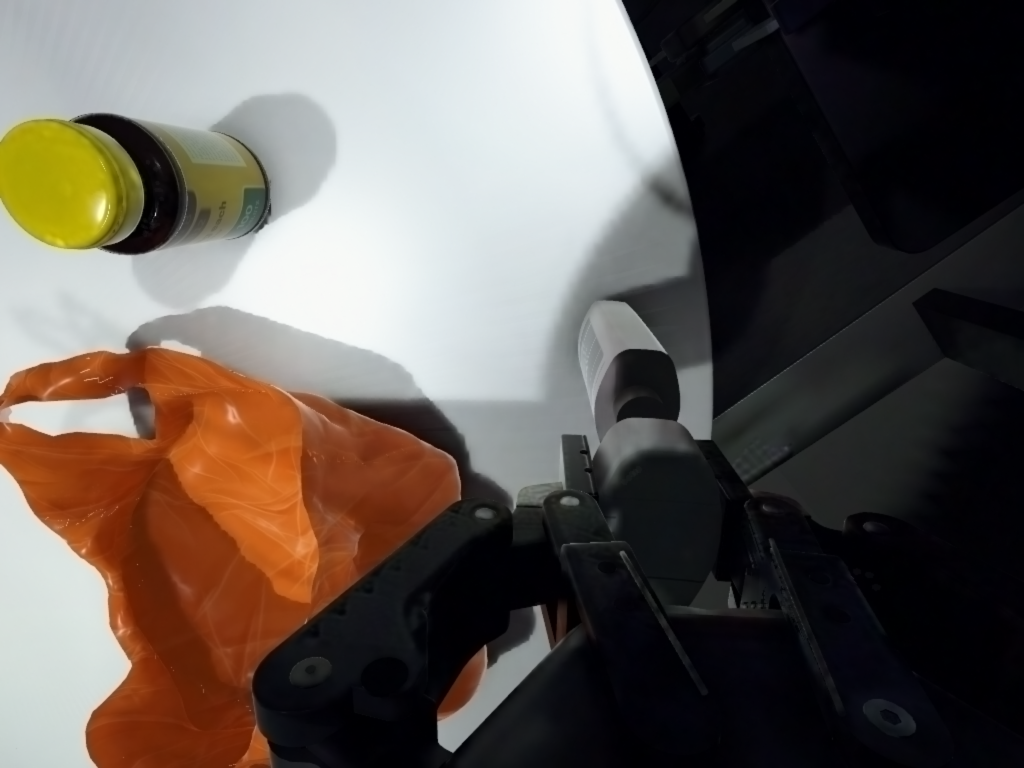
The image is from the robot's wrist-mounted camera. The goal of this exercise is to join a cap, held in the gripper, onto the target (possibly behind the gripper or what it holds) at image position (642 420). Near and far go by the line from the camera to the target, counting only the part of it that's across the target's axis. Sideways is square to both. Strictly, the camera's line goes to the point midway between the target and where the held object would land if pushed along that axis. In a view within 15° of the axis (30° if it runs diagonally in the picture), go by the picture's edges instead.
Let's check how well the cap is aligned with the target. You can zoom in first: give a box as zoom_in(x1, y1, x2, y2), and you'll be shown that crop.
zoom_in(510, 370, 760, 620)
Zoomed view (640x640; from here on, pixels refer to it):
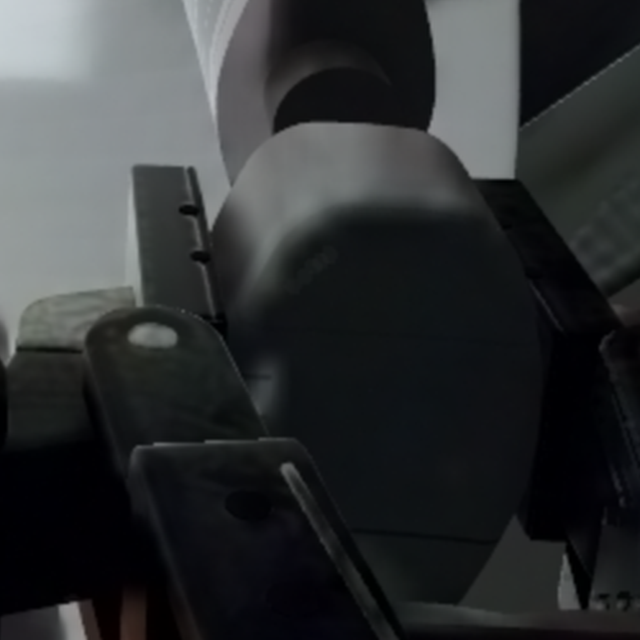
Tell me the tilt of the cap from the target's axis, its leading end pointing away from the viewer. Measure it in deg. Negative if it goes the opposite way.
0
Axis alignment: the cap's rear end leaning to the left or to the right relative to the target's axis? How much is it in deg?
0°
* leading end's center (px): [335, 323]
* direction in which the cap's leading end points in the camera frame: [0.04, -0.31, 0.95]
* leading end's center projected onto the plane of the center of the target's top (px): [273, 135]
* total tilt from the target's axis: 0°
